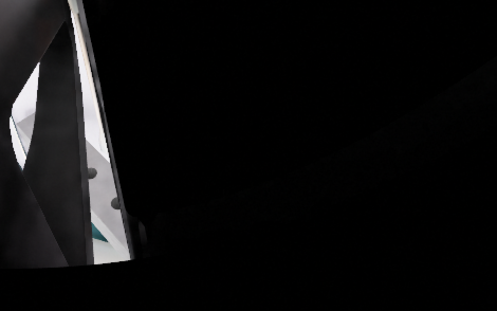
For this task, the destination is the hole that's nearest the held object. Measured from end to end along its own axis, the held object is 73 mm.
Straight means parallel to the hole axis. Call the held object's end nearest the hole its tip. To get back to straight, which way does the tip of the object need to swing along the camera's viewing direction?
Toward the camera
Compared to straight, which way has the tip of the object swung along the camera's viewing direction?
Away from the camera
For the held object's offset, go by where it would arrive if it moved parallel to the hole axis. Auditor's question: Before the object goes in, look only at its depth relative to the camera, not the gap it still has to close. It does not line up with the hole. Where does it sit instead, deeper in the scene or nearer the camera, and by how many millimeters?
Deeper in the scene, 2.7 mm
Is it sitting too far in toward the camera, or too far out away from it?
Too far out away from it
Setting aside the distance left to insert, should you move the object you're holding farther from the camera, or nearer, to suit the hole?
Nearer
